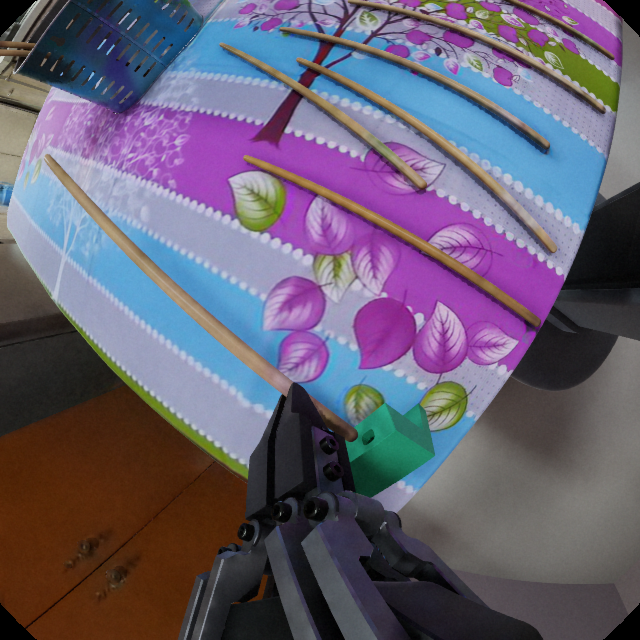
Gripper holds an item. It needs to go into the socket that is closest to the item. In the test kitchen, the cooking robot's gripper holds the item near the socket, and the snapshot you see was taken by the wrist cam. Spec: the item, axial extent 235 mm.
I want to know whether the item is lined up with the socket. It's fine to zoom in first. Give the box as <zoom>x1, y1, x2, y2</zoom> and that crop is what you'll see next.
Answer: <zoom>310, 400, 410, 500</zoom>
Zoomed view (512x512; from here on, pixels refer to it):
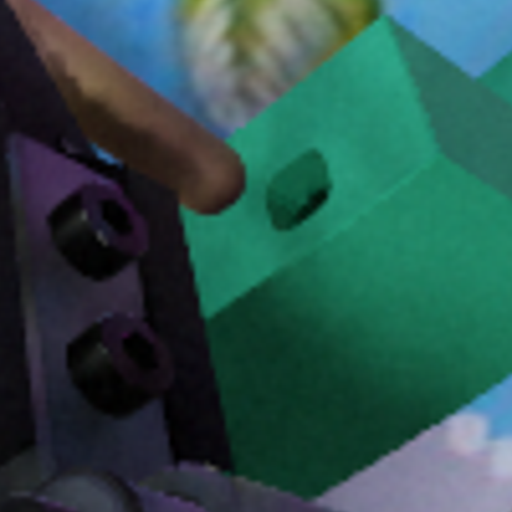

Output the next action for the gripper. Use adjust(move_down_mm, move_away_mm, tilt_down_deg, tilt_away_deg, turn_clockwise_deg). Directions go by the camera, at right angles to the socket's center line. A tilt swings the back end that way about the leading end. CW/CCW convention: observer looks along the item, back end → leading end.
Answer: adjust(-3.4, -2.2, 4, -11, 0)
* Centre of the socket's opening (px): (297, 190)
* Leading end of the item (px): (233, 194)
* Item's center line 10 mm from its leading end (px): (154, 137)
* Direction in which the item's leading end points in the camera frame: [0.75, 0.64, 0.13]

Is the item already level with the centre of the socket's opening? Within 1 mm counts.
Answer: No
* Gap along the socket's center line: 4 mm
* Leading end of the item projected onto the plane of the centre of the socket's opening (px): (265, 213)
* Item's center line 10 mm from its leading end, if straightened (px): (158, 150)
